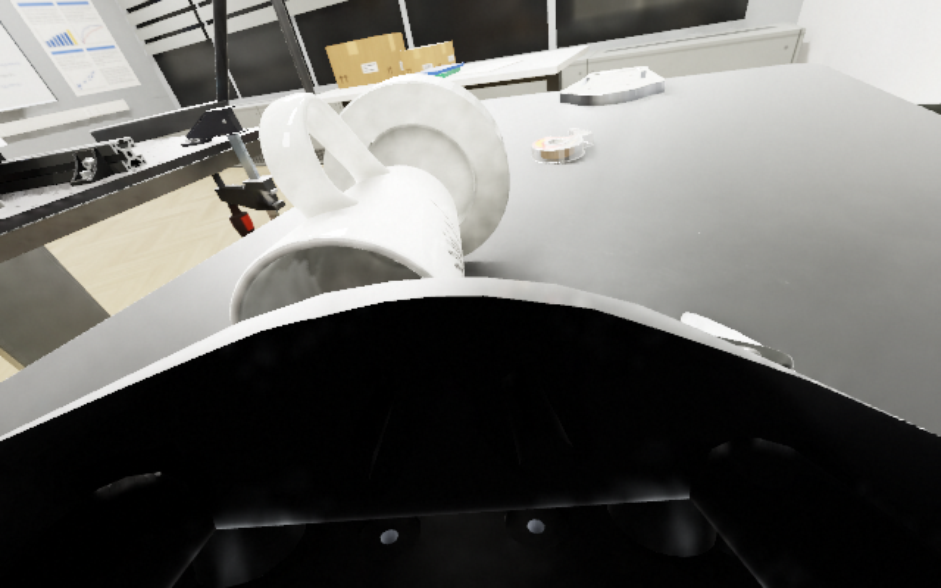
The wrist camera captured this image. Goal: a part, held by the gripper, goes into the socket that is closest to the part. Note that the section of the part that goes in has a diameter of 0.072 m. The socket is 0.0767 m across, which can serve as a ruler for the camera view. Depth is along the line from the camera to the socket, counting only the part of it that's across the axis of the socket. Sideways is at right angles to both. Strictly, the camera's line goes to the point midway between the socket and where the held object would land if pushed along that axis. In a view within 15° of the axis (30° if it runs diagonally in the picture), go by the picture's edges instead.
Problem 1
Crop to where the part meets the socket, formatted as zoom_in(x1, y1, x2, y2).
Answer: zoom_in(270, 40, 570, 340)
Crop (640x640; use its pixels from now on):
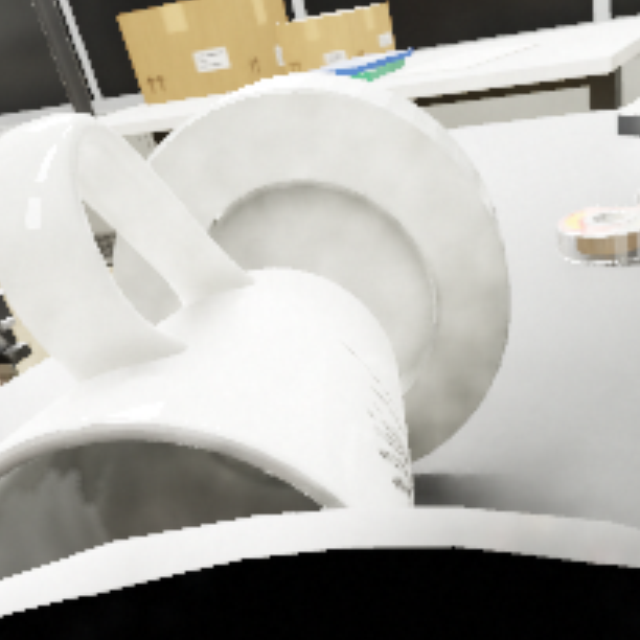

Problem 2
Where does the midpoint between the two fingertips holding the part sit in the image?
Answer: (398, 586)

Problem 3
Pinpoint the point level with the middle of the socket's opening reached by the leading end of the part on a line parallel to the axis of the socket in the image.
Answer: (294, 365)

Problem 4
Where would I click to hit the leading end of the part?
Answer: (287, 383)

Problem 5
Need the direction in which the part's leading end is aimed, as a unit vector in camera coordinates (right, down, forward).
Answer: [0.00, -0.53, 0.85]

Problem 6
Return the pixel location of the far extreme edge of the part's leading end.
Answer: (250, 473)

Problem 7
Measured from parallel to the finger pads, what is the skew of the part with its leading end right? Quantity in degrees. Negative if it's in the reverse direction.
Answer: 3

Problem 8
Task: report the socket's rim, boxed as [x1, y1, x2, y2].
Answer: [189, 180, 436, 424]

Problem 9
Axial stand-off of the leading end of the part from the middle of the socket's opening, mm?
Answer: Can't tell exactly at this size: about 4 to 30 mm. A closer look would settle it.

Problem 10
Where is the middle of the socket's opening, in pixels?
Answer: (313, 313)

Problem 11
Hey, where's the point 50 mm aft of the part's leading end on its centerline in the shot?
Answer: (257, 454)

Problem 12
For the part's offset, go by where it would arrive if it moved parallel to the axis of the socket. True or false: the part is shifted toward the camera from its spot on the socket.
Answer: False

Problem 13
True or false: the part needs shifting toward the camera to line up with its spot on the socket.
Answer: True

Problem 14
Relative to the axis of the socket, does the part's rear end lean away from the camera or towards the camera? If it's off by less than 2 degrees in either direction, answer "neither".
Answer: Towards

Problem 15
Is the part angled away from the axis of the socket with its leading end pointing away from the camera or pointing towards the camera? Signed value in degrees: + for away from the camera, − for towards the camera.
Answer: 4
